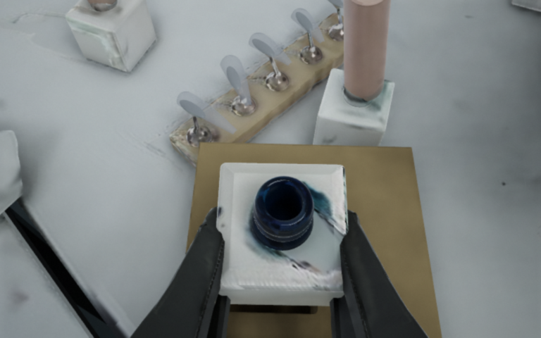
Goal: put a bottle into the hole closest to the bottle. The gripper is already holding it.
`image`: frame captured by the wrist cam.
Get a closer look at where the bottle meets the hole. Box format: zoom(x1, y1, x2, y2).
zoom(140, 88, 390, 338)
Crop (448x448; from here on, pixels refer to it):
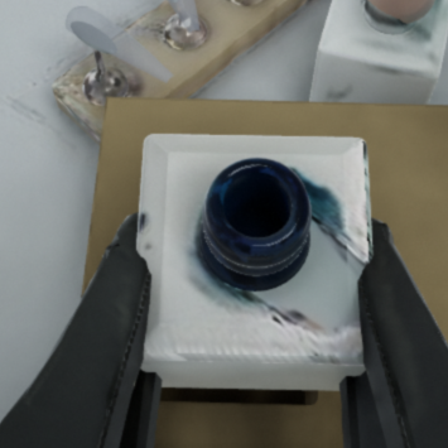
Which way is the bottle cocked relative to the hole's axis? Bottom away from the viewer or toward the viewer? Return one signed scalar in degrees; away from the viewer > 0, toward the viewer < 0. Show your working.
Bottom at [250, 291]
30 mm back along its center line: [255, 233]
If it were straight, that would be at [256, 208]
The difference has a component of 24.6 px toward the viewer
At about 7.41 px/mm, that's 24.6 / 7.41 = 3.3 mm
Its rear end leans asin(3.3 / 30) = 6° that way, so its bottom points away from the viewer
Final answer: 6
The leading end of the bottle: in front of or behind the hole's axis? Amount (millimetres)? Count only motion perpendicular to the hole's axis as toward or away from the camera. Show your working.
Bottom at [250, 291], hole at [230, 315]
Gap along the axis ≈ 21.6 mm
Pushed straight in, it lands at [247, 333]
Its miss has a component of 16.8 px toward the viewer
Scale that way ≈ 5.41 px/mm
Offset = 16.8 / 5.41 = 3.1 mm
Final answer: in front, 3.1 mm
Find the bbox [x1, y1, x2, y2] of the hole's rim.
[137, 234, 318, 405]
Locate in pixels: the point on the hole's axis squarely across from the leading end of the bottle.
[230, 271]
